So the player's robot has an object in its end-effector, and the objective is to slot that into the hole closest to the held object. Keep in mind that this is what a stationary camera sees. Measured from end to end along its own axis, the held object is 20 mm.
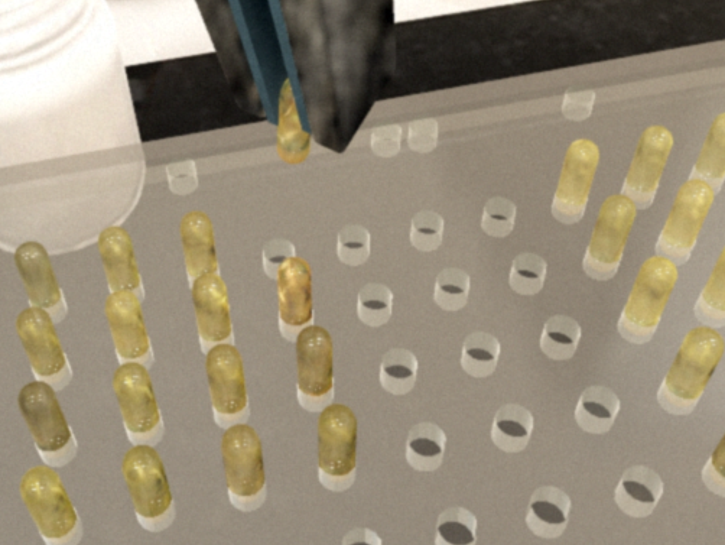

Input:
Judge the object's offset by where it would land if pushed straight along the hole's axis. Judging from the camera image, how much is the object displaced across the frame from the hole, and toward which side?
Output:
3.6 mm toward the right
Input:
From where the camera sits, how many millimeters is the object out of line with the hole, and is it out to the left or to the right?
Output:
3.6 mm, to the right
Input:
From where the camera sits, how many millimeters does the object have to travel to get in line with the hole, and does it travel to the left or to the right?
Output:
3.6 mm, to the left
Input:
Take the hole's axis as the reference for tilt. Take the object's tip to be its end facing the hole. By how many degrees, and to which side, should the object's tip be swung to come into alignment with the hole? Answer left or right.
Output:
3 degrees, right
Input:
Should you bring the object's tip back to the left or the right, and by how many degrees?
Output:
The right, 3°
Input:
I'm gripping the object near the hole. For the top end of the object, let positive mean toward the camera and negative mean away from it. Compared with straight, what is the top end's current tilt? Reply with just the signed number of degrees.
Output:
3
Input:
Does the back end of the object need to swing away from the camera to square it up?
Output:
Yes
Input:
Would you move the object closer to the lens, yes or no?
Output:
Yes
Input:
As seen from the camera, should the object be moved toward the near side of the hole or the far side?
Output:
near
